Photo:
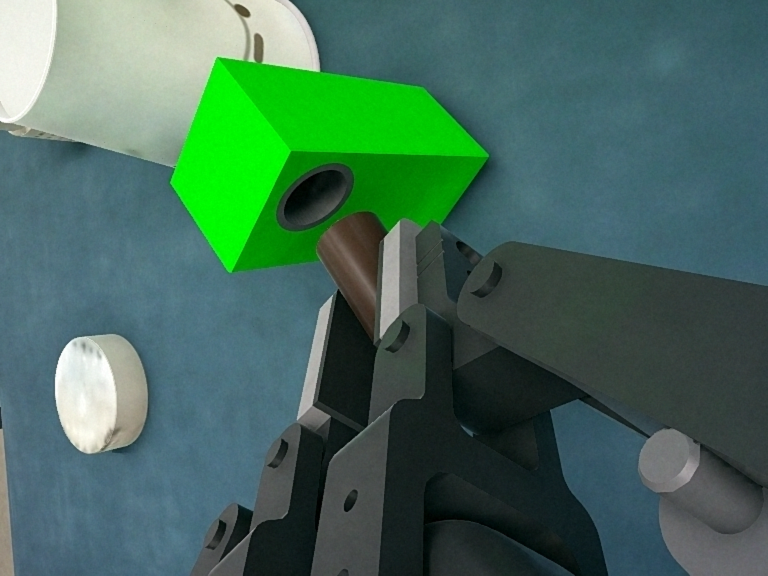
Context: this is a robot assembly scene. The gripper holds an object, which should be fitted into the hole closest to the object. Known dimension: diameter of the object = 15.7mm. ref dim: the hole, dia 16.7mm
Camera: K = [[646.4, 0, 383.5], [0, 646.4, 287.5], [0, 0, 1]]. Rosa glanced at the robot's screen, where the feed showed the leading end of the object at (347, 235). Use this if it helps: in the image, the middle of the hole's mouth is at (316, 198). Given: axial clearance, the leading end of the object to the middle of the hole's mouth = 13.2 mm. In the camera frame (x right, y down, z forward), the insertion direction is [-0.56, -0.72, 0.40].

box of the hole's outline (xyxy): [284, 170, 347, 225]
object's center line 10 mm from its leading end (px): (369, 270)
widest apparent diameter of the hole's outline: 73 px
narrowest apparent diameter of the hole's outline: 41 px
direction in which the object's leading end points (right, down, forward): [-0.50, -0.77, 0.40]
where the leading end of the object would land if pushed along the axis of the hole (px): (316, 195)

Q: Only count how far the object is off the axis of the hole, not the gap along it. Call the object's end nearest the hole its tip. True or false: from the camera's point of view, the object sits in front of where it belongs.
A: True

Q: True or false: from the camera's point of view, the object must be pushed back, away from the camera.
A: True

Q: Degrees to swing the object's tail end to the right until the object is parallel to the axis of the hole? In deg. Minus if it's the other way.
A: 4

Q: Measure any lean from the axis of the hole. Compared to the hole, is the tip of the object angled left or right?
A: Right.

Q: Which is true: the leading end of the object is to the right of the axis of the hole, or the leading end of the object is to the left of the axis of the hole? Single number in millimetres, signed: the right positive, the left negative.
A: 0.5

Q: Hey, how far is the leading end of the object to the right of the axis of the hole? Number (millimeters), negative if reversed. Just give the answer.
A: 0.5
